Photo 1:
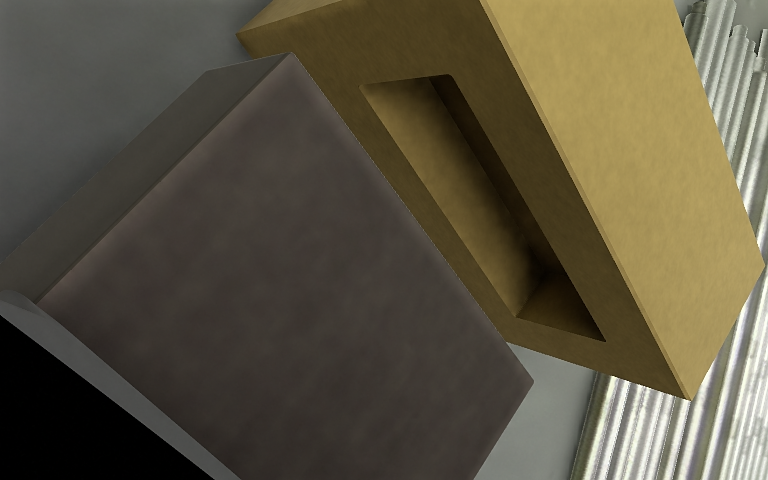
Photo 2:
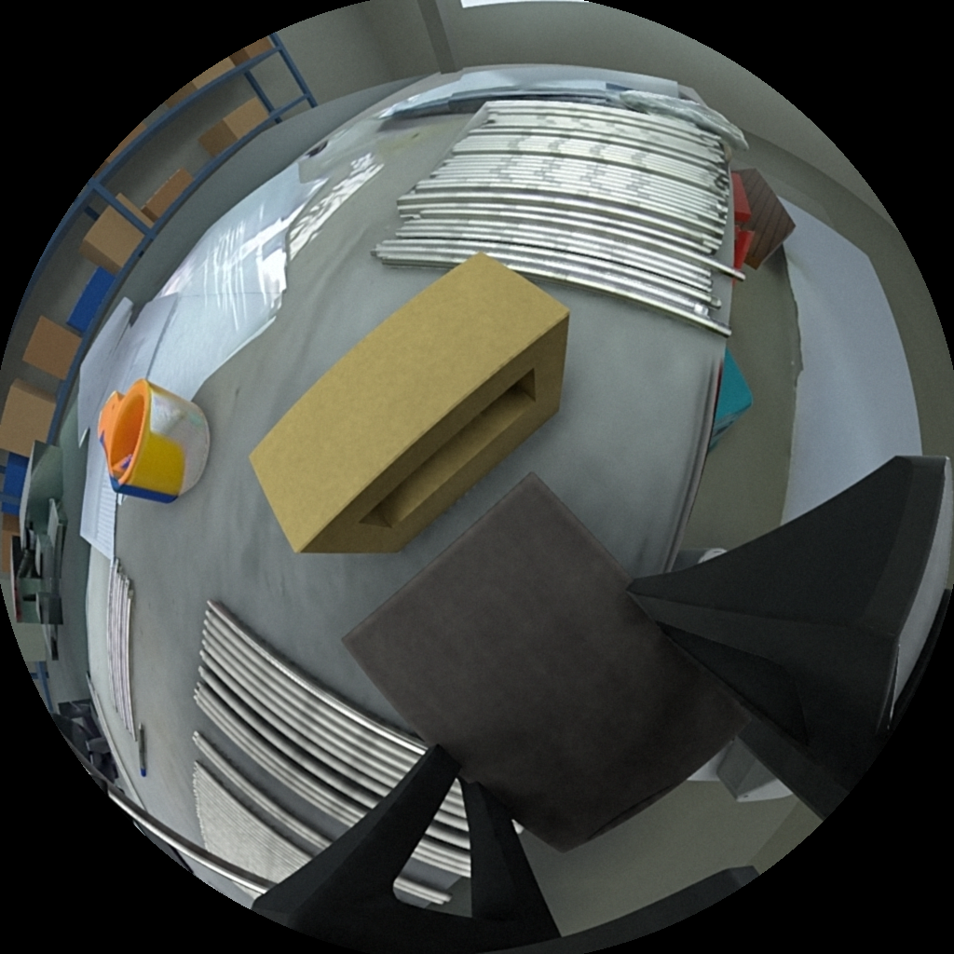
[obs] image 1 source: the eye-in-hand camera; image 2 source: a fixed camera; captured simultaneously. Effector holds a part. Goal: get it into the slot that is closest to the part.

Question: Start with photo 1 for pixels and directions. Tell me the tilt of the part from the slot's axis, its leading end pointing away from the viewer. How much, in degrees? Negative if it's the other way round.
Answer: 0

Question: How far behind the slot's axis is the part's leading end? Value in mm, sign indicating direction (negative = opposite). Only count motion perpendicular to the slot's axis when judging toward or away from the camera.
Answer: -21.5

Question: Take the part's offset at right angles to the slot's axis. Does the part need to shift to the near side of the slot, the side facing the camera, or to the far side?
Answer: far

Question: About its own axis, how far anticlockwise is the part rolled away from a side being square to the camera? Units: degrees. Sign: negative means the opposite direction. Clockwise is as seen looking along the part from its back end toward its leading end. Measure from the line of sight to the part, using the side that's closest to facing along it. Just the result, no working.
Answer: -33

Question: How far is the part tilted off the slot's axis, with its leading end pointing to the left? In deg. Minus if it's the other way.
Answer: 1

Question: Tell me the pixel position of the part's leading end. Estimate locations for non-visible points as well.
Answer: (385, 237)

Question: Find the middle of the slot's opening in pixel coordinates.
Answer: (489, 221)

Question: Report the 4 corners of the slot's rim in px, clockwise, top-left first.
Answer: (356, 85), (450, 73), (607, 342), (513, 316)

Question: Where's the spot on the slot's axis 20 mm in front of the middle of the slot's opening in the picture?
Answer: (431, 295)

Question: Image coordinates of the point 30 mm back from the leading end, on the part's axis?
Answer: (261, 390)

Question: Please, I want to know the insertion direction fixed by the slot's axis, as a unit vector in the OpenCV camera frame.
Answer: [0.60, -0.72, 0.35]

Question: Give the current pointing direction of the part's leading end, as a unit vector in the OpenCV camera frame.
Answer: [0.59, -0.73, 0.35]

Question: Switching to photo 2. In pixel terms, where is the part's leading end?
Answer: (441, 563)

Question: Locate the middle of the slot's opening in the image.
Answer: (455, 455)

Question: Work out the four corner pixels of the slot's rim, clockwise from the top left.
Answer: (357, 522), (534, 367), (535, 402), (393, 528)

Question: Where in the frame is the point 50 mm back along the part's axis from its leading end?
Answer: (558, 692)

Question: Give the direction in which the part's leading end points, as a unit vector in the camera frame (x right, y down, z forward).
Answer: [-0.65, -0.71, 0.28]

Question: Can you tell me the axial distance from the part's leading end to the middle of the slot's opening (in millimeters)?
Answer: 24.8 mm

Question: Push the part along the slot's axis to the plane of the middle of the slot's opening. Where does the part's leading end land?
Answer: (390, 497)

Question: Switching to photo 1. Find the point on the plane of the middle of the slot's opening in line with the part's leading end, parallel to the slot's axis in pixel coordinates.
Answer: (472, 133)

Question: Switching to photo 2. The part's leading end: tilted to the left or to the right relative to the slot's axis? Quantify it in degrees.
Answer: Left, 1°
